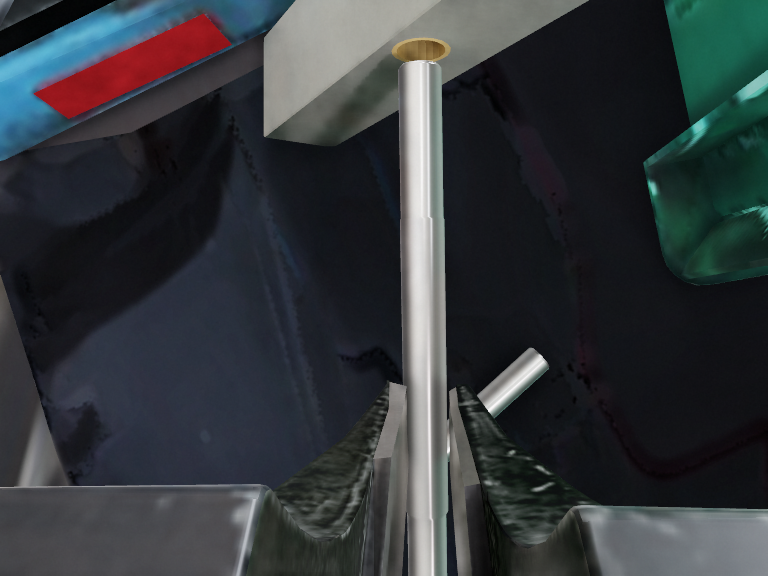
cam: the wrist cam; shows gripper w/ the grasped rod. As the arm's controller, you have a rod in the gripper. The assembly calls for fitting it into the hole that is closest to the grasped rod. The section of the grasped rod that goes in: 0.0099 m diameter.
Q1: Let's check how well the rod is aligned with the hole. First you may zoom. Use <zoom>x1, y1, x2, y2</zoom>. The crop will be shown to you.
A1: <zoom>310, 0, 600, 290</zoom>
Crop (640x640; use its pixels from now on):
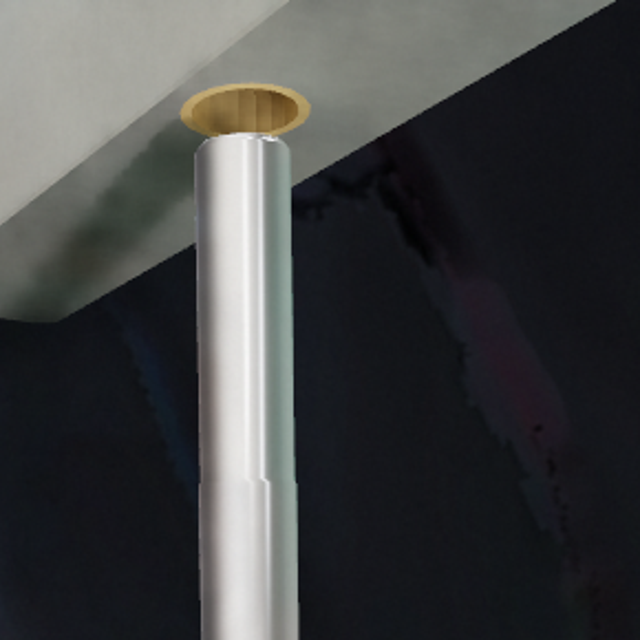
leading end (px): (242, 144)
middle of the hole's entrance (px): (245, 112)
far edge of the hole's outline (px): (245, 135)
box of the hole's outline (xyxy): [191, 88, 298, 135]
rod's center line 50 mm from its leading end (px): (249, 625)
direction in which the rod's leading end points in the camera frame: [-0.02, -1.00, -0.06]
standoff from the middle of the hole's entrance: 5 mm
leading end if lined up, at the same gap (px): (245, 157)
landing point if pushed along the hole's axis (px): (241, 98)
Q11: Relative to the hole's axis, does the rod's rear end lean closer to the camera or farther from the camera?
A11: farther
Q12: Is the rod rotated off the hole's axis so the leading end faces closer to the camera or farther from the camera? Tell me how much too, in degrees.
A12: closer, 7.0°
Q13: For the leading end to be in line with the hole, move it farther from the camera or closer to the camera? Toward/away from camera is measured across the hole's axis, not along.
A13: farther
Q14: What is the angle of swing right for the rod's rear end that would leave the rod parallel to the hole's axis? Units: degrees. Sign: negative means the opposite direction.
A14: -0.2
